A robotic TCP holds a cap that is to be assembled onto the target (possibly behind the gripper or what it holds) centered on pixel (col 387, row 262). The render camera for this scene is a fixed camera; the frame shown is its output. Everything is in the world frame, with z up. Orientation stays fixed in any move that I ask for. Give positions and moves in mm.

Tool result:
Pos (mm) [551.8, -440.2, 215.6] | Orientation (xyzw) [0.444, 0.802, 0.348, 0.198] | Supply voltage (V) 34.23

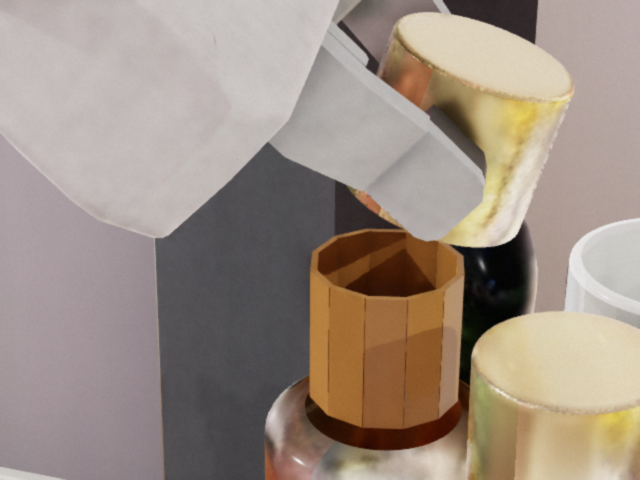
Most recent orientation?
[0.444, 0.802, 0.348, 0.198]

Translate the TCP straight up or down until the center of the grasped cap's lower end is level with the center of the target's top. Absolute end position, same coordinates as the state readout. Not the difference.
[551.8, -440.2, 199.4]
